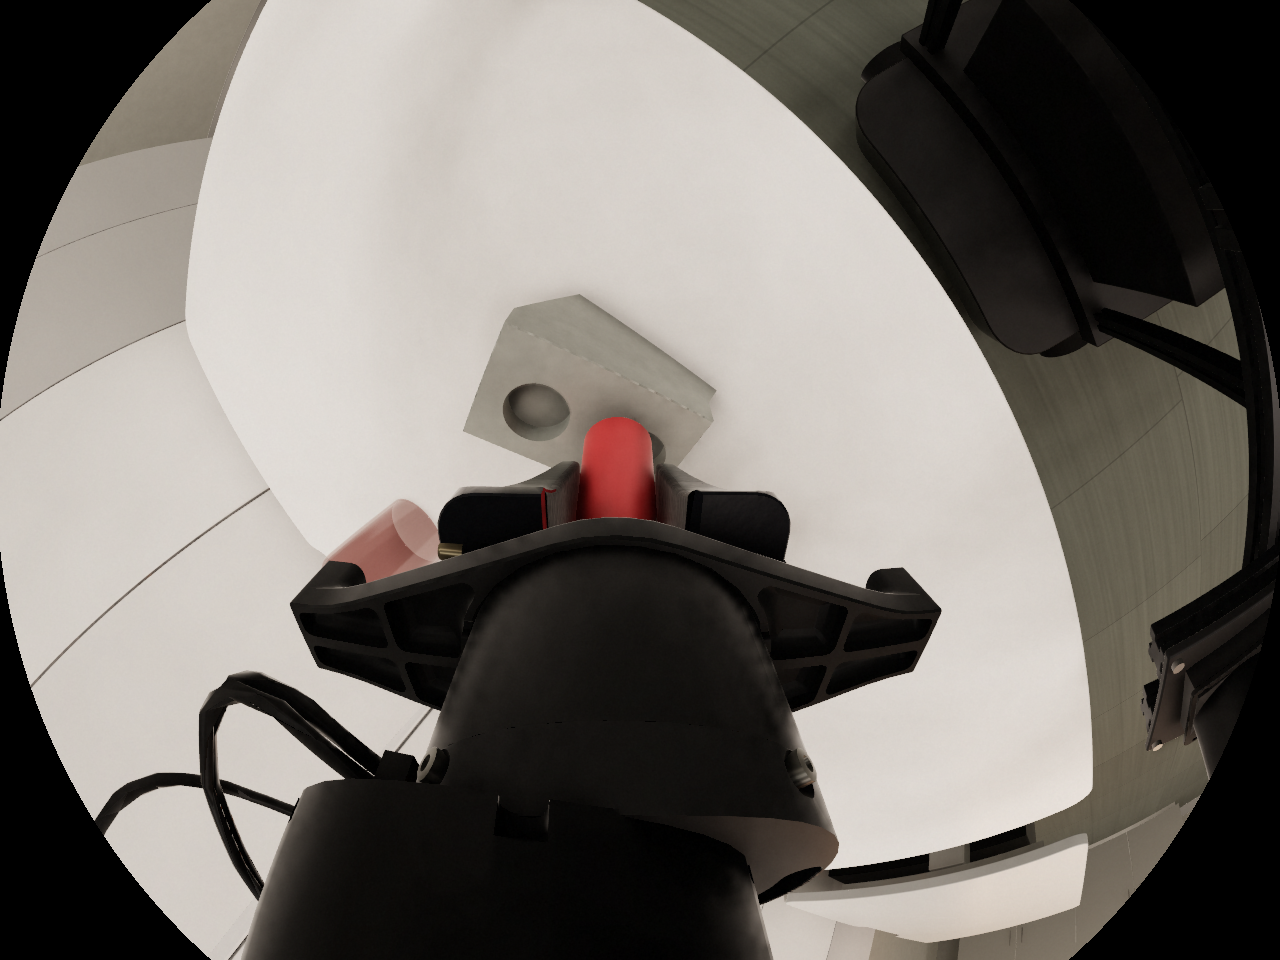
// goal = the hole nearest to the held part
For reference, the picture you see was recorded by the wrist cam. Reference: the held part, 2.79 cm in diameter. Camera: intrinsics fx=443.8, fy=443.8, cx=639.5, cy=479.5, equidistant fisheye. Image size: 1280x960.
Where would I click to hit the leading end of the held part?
[617, 444]
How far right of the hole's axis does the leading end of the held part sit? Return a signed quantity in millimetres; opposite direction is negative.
-6.8
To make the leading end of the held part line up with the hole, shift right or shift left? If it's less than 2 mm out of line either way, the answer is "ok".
right
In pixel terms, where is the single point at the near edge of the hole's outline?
[634, 428]
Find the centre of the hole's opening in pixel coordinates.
[633, 455]
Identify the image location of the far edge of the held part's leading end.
[617, 470]
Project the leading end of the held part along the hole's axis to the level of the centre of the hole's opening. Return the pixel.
[618, 433]
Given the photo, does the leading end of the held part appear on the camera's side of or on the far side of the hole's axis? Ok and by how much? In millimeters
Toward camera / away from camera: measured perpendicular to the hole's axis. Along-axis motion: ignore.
camera's side, 12.1 mm
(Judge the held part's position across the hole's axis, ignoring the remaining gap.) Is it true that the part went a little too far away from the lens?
No
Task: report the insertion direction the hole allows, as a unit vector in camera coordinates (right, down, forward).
[-0.01, -0.66, 0.75]
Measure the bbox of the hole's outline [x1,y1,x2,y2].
[600, 428, 665, 480]
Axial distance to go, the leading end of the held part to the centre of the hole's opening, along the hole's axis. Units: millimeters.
8.1 mm
